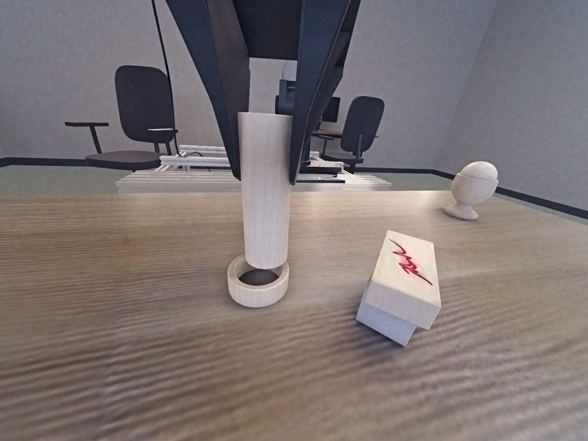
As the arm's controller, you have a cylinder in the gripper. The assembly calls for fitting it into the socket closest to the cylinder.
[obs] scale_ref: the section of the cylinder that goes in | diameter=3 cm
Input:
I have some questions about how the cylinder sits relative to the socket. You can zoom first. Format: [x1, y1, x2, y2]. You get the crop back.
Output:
[140, 40, 420, 320]
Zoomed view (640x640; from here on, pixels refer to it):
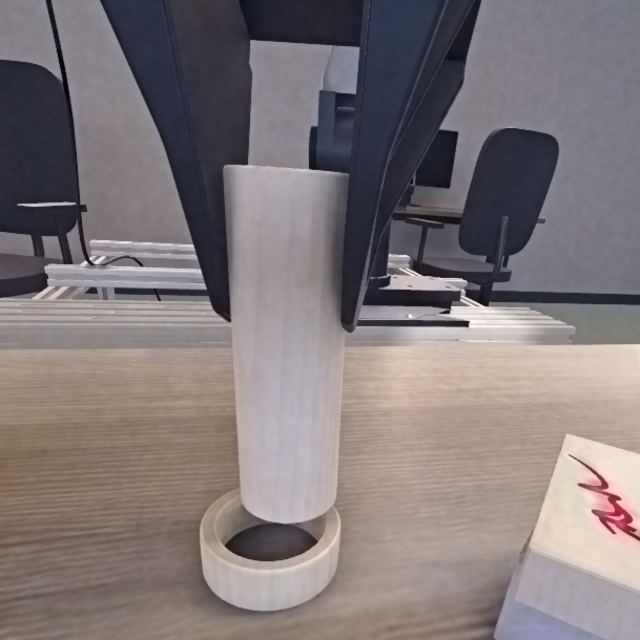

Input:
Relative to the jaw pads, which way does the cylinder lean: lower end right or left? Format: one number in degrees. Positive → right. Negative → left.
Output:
0

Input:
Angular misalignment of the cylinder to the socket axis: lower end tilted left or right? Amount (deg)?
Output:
right, 1 deg

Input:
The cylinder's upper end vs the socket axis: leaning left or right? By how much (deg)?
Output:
left, 1 deg

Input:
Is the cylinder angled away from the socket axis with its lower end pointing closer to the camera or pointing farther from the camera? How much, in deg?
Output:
closer, 1 deg

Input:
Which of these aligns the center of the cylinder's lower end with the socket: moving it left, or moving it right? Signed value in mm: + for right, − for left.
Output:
-5.1

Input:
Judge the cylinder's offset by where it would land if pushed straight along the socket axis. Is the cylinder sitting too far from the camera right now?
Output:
Yes

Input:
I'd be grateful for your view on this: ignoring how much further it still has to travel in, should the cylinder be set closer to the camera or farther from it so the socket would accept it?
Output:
closer

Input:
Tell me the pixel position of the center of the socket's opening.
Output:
(272, 520)

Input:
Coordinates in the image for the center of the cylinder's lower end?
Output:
(289, 492)

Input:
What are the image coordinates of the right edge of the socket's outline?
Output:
(327, 519)

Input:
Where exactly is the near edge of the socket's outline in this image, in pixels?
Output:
(270, 560)

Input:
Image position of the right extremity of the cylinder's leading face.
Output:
(336, 491)

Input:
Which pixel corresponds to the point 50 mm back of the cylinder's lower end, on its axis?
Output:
(289, 341)

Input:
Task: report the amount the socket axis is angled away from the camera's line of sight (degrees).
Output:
50 deg

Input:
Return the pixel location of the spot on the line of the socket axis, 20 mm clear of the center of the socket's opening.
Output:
(272, 464)

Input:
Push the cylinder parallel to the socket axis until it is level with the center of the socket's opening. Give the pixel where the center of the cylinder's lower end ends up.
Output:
(289, 503)
